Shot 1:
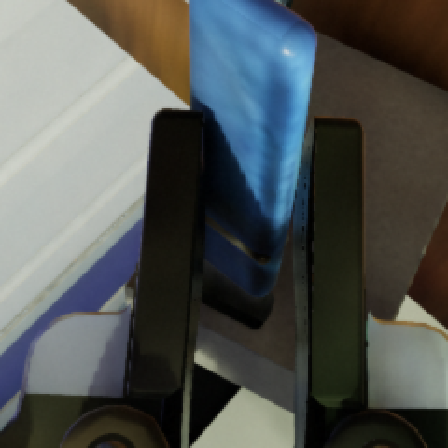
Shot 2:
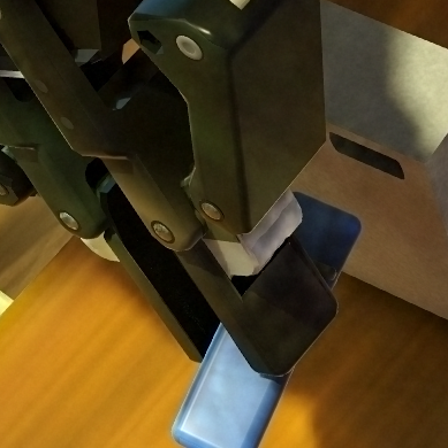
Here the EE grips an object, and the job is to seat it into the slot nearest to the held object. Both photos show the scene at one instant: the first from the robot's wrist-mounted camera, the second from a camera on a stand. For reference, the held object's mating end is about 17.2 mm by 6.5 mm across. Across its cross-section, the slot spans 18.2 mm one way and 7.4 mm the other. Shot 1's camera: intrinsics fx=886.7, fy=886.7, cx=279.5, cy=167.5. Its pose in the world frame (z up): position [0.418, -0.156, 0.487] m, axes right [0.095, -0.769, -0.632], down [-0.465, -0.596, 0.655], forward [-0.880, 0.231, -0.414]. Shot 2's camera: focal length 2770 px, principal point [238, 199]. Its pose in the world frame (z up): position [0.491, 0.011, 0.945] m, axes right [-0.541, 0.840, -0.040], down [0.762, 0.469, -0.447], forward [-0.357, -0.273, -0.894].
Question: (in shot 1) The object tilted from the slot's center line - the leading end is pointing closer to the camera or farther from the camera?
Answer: closer

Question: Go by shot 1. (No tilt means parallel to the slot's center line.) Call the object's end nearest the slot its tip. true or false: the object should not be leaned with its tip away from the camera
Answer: false

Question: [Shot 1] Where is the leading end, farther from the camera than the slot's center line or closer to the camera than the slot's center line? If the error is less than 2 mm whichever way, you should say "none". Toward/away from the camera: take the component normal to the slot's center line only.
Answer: none

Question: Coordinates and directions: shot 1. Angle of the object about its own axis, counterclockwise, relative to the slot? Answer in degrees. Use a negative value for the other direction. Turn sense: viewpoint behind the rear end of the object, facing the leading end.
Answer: -15

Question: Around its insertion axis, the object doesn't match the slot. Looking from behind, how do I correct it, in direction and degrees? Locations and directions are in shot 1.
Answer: Counter-clockwise by 15°

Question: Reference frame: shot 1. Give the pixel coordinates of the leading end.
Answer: [231, 265]

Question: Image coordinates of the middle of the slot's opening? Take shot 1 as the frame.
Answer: [224, 291]

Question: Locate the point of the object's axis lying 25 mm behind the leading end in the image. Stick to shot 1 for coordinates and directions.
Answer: [240, 174]

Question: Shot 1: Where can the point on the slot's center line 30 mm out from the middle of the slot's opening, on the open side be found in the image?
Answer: [234, 224]

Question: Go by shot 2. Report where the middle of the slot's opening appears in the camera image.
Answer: [366, 155]

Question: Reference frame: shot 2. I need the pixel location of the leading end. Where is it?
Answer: [328, 205]

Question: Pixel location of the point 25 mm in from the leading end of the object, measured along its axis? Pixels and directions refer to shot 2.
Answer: [273, 312]

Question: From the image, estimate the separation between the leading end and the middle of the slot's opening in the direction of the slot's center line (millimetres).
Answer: 13.6

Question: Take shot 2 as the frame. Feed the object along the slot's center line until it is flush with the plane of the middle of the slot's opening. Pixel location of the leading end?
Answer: [364, 154]

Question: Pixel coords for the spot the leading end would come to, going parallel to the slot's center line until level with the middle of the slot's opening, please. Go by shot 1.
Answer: [226, 293]

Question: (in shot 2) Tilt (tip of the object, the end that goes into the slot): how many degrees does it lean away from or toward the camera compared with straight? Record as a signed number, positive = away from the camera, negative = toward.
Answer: -5°

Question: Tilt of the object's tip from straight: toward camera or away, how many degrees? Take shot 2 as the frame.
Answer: Toward, 5°
